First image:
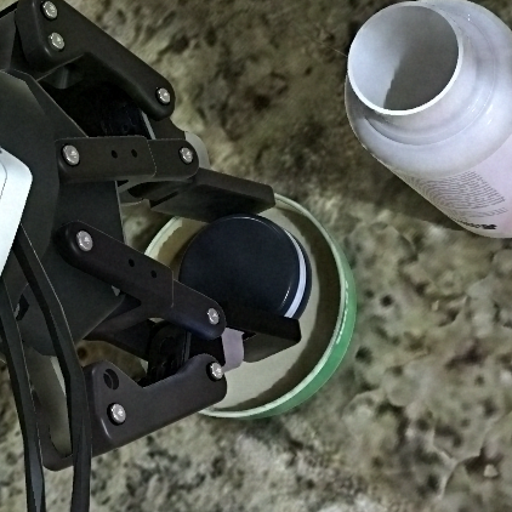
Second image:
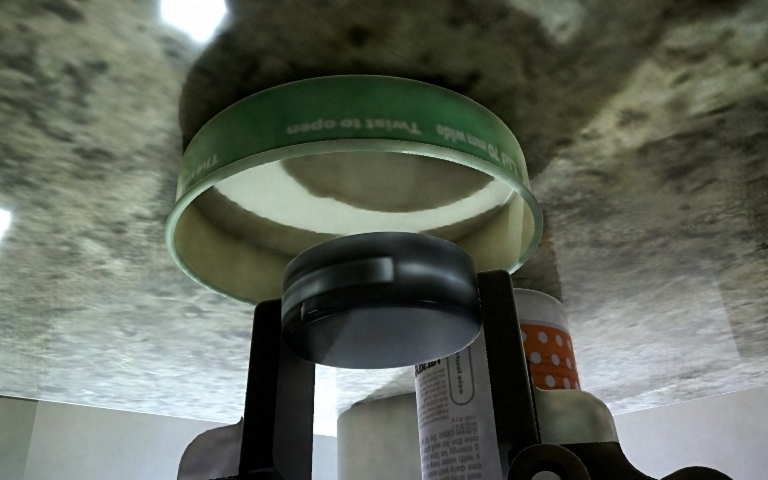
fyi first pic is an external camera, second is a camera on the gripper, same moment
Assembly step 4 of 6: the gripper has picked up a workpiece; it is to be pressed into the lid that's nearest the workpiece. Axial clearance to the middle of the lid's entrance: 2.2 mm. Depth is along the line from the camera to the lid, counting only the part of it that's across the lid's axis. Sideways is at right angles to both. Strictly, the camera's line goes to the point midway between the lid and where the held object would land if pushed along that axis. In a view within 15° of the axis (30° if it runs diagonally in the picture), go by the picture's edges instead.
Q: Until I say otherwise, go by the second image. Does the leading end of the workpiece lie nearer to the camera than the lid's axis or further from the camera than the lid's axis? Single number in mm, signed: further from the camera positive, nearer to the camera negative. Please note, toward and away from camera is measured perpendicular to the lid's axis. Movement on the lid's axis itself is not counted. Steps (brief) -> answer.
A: The second image: leading end at [378, 276], lid at [357, 253]
The first image: leading end at [252, 284], lid at [233, 301]
Let g be the gap along the axis, d the offset away from the second image's camera, and s the offset to the right in the second image
s ≈ 4.3 mm
In the second image it looks 5.1 mm out along the axis: 0.9 g + 0.44 d - 0.01 s = 5.1
In the first image it looks -2.8 mm out along the axis: 0.44 g - 0.77 d + 0.45 s = -2.8
Solving: g = 2.1 mm, d = 7.4 mm
Final answer: 7.4
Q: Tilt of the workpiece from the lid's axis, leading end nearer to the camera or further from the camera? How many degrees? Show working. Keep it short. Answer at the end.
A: If it were straight, the workpiece would be seen about 66° from end-on
It's seen about 65° from end-on
Its rear end leans 66 - 65 = 1° nearer to the camera, so its leading end points further from the camera
Final answer: Further, 1°
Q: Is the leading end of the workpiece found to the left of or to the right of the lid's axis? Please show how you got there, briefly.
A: Leading end at [378, 276], lid at [357, 253]
Gap along the axis ≈ 2.2 mm
Pushed straight in, it lands at [378, 267]
Its miss has a component of 20.7 px to the right
Scale that way ≈ 4.85 px/mm
Offset = 20.7 / 4.85 = 4.3 mm
Final answer: Right
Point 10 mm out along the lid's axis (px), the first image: [221, 294]
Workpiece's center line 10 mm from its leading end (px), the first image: [239, 277]
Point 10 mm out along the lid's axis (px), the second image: [358, 299]
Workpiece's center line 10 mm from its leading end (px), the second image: [381, 321]
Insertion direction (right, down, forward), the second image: [-0.05, -0.89, 0.45]
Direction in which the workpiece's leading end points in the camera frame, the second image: [-0.06, -0.88, 0.47]
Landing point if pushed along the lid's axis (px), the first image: [255, 286]
